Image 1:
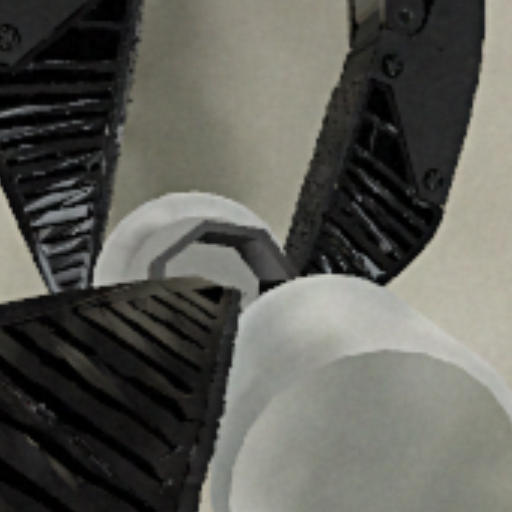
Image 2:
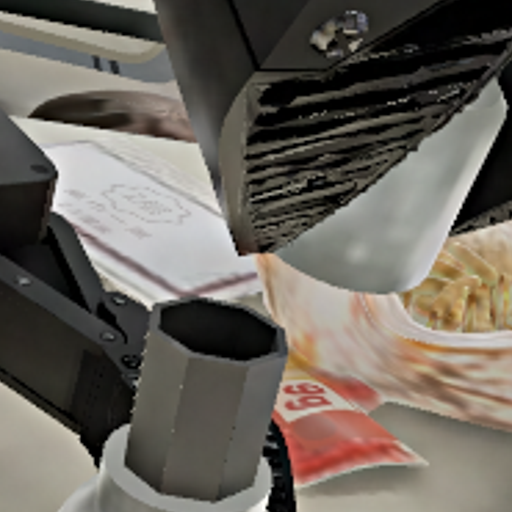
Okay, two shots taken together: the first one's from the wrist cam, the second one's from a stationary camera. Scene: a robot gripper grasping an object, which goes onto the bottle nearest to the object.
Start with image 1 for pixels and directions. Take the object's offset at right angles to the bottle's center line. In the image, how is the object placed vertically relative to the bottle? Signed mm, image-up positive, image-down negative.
-10.4 mm
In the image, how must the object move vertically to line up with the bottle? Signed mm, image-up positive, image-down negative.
+10.4 mm
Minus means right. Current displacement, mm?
-8.9 mm
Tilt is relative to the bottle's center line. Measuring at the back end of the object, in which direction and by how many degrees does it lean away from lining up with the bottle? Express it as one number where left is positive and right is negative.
+7°
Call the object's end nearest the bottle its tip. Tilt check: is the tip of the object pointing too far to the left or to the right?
right
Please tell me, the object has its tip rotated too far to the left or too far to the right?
Too far to the right.
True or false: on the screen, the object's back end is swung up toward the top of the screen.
False
